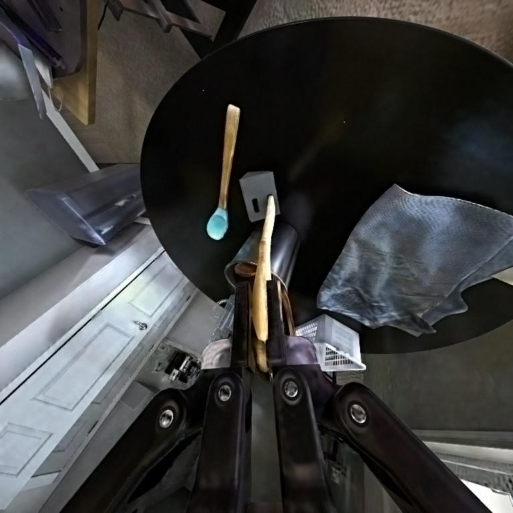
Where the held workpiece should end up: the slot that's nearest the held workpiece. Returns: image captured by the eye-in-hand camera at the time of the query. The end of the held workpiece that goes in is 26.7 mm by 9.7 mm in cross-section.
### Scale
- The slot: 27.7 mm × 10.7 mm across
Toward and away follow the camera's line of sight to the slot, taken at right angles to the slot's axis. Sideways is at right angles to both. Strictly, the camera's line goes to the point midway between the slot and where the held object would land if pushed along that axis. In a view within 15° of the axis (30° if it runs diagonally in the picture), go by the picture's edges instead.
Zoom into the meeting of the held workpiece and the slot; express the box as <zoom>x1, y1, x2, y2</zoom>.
<zoom>220, 140, 320, 240</zoom>
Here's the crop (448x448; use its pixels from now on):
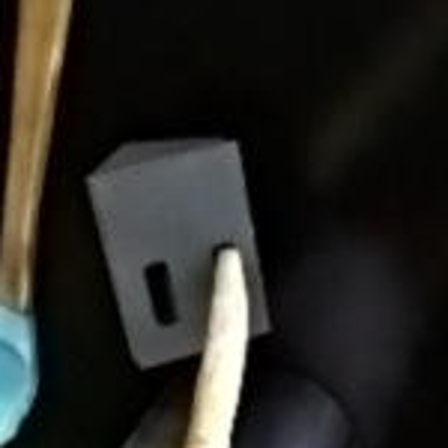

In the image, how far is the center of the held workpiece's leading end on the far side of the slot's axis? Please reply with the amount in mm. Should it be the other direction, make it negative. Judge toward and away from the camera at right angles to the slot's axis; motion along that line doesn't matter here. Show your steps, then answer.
Leading end at (232, 279), slot at (228, 275)
Gap along the axis ≈ 8.5 mm
Pushed straight in, it lands at (228, 276)
Its miss has a component of 0.5 px towards the camera
Scale that way ≈ 2.19 px/mm
Offset = 0.5 / 2.19 = 0.2 mm
=> -0.2

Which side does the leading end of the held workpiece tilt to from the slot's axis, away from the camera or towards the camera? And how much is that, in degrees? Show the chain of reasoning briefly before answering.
Leading end at (232, 279)
50 mm back along its center line: (229, 311)
If it were straight, that would be at (266, 297)
The difference has a component of 23.9 px towards the camera
At about 2.55 px/mm, that's 23.9 / 2.55 = 9.4 mm
Its rear end leans asin(9.4 / 50) = 11° that way, so its leading end points away from the camera
=> 11 deg away

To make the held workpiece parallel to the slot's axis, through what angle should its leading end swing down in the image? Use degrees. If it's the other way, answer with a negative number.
12

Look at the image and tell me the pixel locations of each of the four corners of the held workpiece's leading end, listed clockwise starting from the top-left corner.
(217, 250), (236, 245), (247, 307), (228, 311)

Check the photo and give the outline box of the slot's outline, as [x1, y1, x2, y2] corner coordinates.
[212, 242, 244, 307]

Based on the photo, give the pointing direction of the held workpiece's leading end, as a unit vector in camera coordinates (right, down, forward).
[0.10, -0.51, 0.85]
